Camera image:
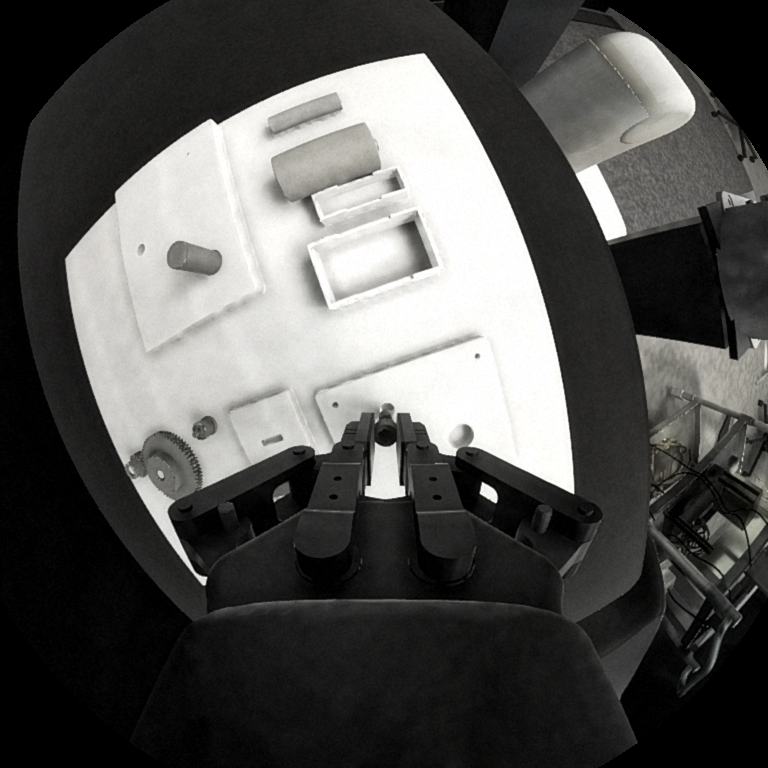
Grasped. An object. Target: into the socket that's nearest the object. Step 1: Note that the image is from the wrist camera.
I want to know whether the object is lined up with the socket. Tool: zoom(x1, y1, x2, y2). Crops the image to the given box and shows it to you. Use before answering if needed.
zoom(340, 360, 440, 460)
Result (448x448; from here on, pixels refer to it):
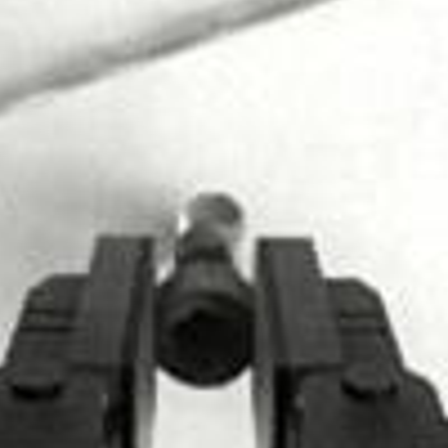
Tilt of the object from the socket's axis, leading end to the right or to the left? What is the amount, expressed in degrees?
0 deg
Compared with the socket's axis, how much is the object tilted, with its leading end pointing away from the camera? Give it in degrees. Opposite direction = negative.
-3
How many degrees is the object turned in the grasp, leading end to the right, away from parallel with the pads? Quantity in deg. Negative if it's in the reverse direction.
+1
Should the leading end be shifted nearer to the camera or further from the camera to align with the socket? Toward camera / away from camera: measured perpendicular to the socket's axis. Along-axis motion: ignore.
nearer
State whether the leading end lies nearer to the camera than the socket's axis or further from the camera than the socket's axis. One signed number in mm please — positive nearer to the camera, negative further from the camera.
-1.6
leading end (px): (208, 248)
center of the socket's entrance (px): (212, 223)
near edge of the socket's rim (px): (214, 191)
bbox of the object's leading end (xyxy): [177, 219, 239, 277]
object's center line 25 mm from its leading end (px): (204, 328)
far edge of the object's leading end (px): (206, 277)
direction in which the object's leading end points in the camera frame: [0.03, -0.27, 0.96]
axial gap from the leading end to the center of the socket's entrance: 5.9 mm
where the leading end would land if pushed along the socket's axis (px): (209, 234)
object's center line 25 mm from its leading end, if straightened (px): (204, 318)
